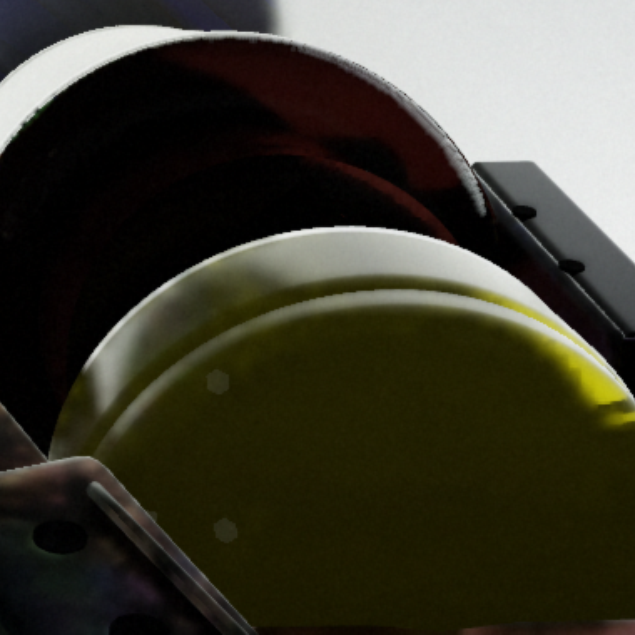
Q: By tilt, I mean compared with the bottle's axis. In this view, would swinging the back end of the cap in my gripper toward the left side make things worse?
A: No
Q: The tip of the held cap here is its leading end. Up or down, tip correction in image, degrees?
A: Down 15.8°
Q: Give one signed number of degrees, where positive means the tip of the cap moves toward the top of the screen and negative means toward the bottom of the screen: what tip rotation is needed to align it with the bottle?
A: -15.8
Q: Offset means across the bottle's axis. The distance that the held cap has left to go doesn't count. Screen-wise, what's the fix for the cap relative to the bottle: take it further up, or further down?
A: Take it further up on the screen.
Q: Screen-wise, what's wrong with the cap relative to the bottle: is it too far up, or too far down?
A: It's too far down on the screen.
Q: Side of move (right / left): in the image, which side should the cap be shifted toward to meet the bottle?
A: Left
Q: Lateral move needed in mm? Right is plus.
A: -2 mm
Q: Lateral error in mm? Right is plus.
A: 2 mm
